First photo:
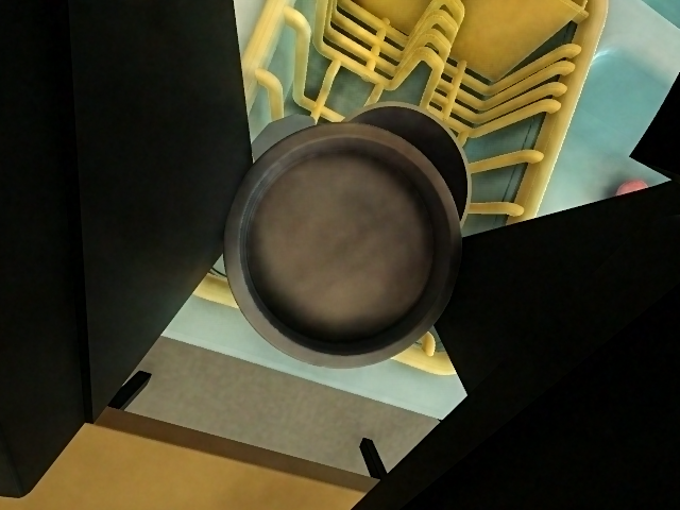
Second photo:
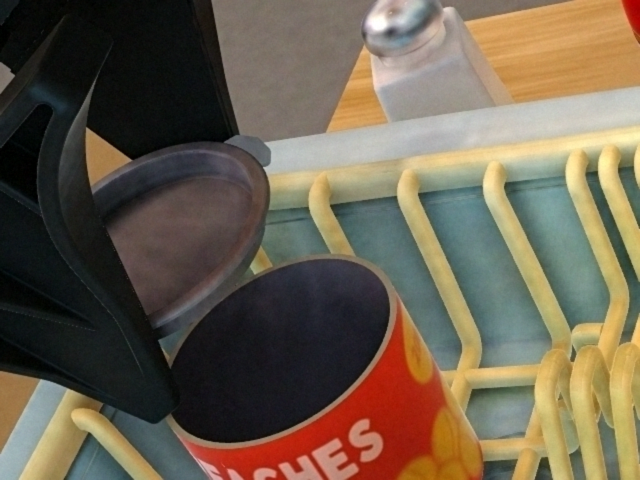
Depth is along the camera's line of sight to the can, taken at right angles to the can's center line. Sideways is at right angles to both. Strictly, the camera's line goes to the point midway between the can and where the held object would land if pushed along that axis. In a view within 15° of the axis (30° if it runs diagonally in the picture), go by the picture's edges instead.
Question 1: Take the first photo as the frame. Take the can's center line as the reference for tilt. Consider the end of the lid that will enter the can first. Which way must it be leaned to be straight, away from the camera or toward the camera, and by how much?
Away from the camera, 2°

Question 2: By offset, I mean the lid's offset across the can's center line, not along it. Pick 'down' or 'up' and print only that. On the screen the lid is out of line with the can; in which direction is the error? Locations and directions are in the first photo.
down

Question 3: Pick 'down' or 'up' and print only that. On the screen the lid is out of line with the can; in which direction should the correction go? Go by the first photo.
up

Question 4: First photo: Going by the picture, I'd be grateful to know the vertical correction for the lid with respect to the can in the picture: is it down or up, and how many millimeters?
Up, 14.8 mm

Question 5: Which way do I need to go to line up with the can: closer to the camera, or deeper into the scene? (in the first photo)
Deeper into the scene.

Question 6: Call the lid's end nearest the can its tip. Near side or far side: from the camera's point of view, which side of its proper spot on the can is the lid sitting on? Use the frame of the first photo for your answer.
Near side
